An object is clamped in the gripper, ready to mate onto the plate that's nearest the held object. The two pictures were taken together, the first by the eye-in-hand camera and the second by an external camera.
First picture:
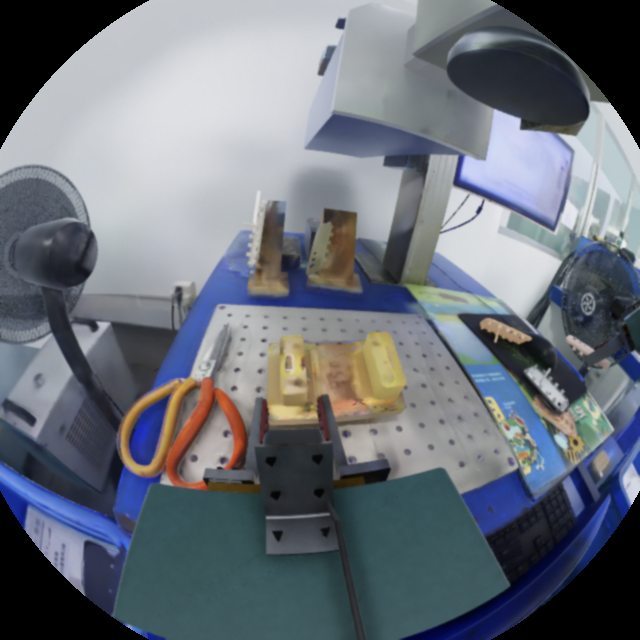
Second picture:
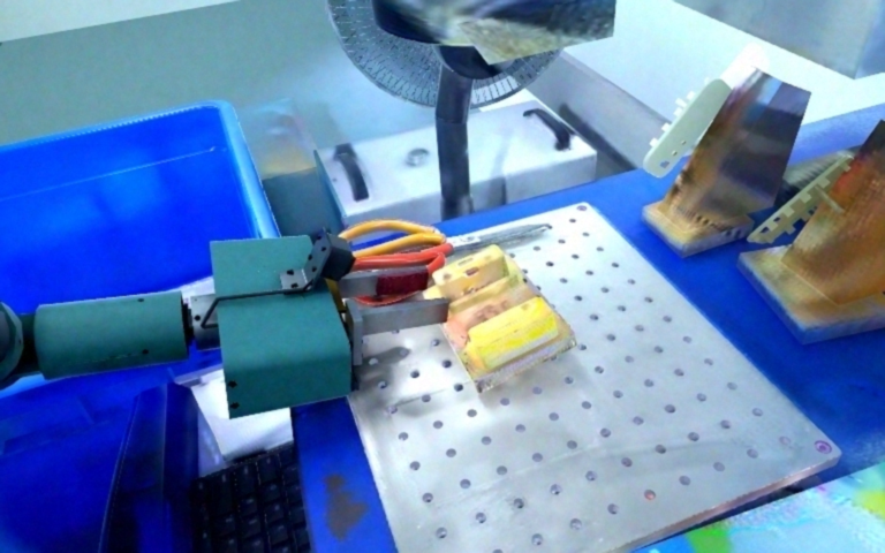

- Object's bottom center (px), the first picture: (332, 382)
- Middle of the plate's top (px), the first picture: (345, 380)
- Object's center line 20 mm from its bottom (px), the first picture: (335, 370)
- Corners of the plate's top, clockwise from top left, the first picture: (216, 303), (421, 314), (520, 467), (153, 513)
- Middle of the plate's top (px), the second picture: (529, 349)
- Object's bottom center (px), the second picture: (495, 322)
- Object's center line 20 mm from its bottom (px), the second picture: (489, 302)
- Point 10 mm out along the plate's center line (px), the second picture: (529, 339)
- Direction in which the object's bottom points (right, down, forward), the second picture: [0.28, 0.74, 0.61]
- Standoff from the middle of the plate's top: 17.6 mm
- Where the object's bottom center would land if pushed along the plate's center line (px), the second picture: (496, 339)
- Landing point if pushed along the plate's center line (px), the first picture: (329, 395)
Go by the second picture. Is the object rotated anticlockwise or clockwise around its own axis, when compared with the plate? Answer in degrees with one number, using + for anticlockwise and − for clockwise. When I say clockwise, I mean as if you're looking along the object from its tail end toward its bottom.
0
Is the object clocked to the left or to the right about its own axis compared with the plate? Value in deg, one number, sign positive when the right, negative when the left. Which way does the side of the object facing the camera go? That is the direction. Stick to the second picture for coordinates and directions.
0
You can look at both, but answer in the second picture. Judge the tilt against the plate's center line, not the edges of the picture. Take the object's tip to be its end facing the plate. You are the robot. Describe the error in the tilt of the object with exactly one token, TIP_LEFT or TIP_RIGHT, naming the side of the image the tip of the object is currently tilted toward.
TIP_RIGHT
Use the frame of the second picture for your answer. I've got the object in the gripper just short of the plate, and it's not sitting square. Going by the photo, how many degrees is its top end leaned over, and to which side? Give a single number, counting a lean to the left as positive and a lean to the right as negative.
12°
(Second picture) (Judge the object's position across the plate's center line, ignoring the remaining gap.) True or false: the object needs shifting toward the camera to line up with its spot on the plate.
True
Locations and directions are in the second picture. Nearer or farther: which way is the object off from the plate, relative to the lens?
Farther
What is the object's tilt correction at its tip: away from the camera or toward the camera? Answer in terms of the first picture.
The tip needs 12° toward the camera.
